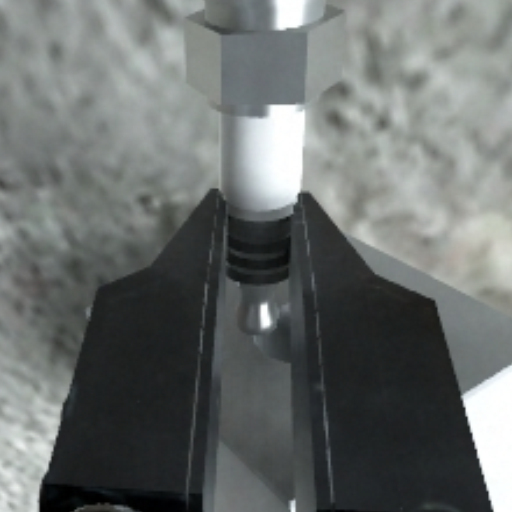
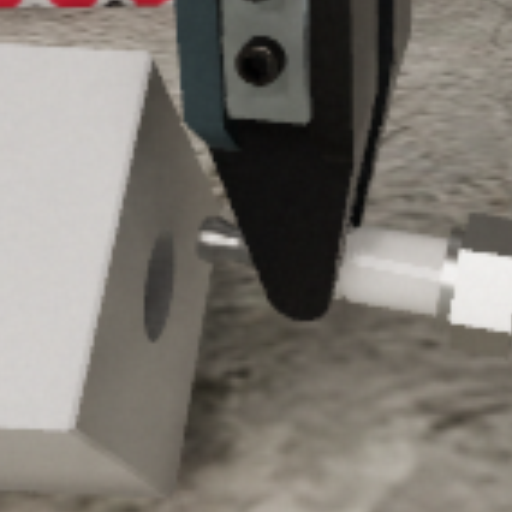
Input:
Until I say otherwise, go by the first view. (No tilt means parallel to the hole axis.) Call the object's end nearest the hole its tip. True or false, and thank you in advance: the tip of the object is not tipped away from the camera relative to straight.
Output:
True

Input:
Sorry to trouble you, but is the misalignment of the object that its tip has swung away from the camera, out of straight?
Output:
No

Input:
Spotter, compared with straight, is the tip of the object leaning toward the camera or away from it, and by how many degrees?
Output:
Toward the camera, 2°

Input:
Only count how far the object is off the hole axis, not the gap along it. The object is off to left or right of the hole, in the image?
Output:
Left

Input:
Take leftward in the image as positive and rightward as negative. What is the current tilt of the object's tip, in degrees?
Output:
7°

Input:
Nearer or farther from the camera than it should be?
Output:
nearer

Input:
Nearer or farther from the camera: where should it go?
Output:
farther
